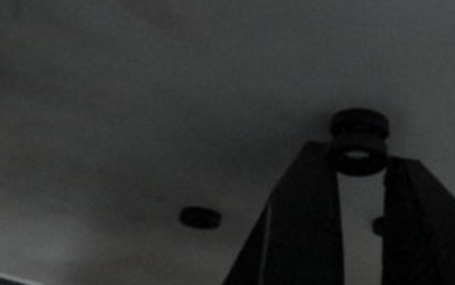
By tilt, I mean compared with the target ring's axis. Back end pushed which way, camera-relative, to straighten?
Away from the camera.
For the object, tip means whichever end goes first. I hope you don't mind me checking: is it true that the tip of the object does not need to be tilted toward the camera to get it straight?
No
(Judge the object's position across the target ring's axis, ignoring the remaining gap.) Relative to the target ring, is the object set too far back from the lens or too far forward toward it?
Too far forward toward the lens, 1.6 mm.
